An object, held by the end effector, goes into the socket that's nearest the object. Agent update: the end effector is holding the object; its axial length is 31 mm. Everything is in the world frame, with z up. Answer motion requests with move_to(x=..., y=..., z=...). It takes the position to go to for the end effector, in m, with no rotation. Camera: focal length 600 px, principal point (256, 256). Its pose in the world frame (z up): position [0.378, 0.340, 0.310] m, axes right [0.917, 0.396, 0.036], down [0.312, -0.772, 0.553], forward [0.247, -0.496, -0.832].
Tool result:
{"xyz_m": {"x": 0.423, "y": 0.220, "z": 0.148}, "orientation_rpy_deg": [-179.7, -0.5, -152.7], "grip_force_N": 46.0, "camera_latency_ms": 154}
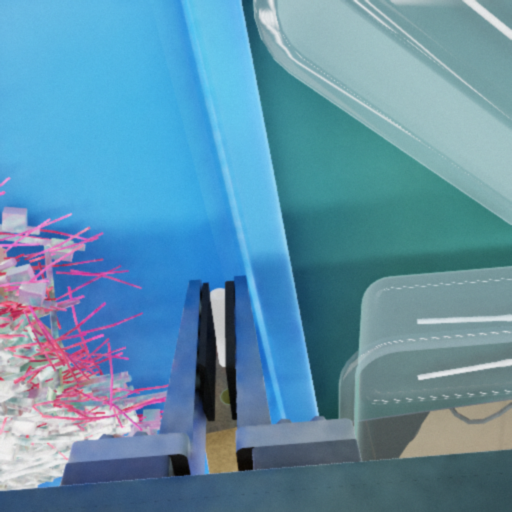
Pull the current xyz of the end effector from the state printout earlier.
{"x": 0.423, "y": 0.220, "z": 0.148}
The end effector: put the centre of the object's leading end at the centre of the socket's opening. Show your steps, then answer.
Now at {"x": 0.423, "y": 0.220, "z": 0.148}
Move by {"x": 0.009, "y": -0.019, "z": -0.003}
x: 0.423 + 0.009 = 0.432
y: 0.220 - 0.019 = 0.201
z: 0.148 - 0.003 = 0.145
Answer: move_to(x=0.432, y=0.201, z=0.145)
